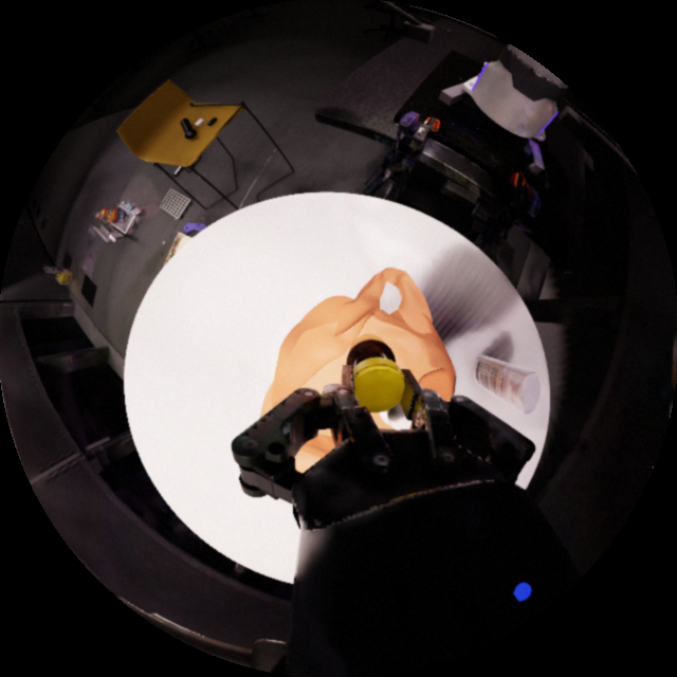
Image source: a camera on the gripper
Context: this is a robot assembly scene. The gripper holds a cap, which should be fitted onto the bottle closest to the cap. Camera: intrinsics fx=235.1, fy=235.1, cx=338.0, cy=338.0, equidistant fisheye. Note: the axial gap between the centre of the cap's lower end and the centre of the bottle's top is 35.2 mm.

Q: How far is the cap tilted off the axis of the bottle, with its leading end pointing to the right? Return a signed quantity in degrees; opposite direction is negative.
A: -3
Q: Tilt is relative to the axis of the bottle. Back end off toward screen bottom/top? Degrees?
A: Toward screen bottom, 19°
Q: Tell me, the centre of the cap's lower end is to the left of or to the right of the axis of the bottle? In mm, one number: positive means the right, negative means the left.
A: 1
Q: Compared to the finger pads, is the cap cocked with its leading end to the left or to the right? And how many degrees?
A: 0 degrees
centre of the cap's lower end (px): [375, 380]
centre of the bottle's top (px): [372, 370]
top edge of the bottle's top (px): [372, 352]
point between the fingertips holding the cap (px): [374, 379]
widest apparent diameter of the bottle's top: 36 px
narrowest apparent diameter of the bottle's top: 34 px
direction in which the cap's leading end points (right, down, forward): [0.03, -0.41, 0.91]
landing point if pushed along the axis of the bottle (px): [373, 370]
